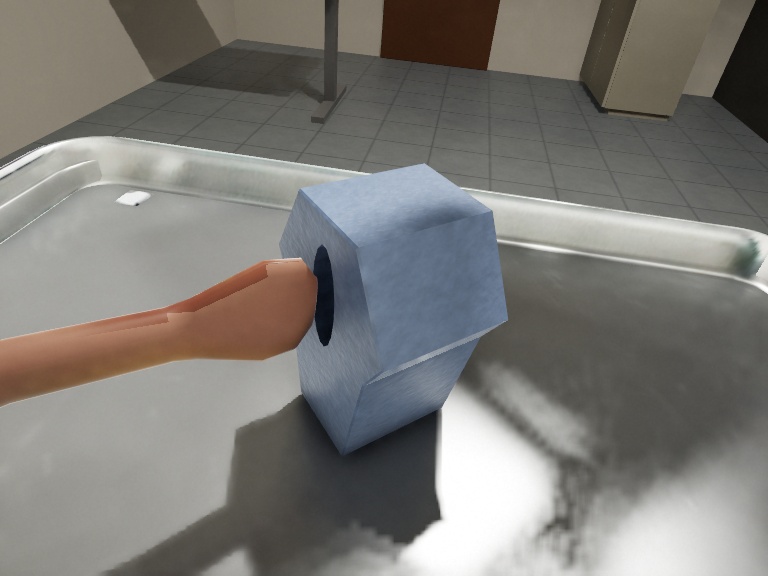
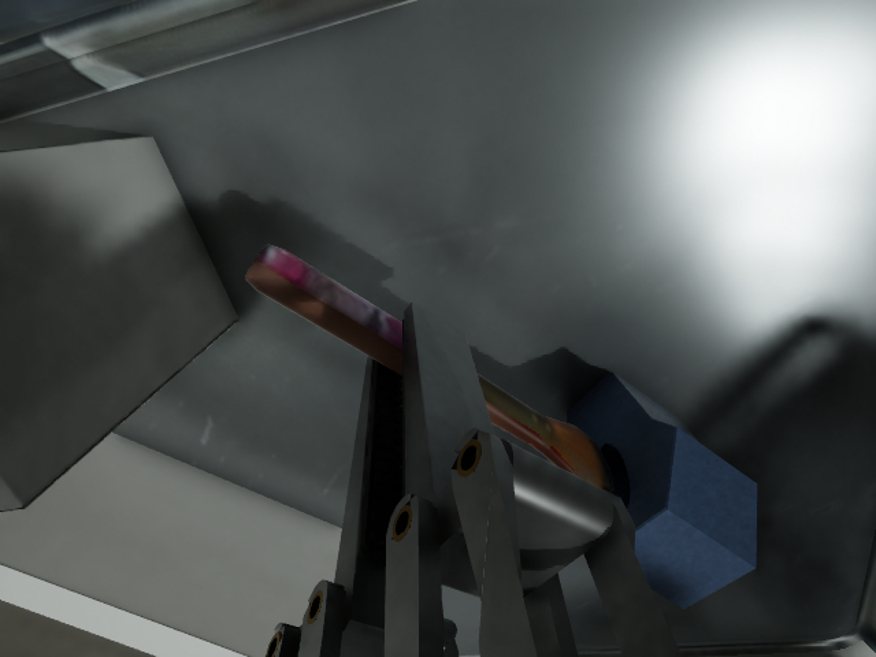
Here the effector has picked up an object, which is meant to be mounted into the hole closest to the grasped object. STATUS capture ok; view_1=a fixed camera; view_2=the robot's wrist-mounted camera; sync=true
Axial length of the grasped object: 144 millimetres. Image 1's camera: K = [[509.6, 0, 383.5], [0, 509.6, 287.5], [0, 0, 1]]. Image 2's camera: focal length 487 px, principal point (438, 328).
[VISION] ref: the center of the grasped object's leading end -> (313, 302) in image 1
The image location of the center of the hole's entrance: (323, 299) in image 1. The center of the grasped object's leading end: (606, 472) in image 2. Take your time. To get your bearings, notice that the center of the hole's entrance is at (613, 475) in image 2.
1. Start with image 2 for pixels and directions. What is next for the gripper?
Tilt the object's tail end 5 degrees farther from the camera, pivoting on its leading end. Then slide it straight in.
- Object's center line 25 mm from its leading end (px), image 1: (221, 323)
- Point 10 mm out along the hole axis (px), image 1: (289, 309)
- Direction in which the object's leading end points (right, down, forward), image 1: [0.83, -0.19, 0.52]
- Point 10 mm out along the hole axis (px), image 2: (593, 462)
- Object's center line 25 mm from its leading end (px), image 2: (557, 442)
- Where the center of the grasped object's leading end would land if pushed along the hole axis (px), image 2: (612, 476)
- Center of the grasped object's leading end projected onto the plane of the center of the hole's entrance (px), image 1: (323, 299)

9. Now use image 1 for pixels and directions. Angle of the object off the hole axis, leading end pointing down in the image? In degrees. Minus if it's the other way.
5

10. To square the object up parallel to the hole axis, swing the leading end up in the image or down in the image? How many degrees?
5 degrees up
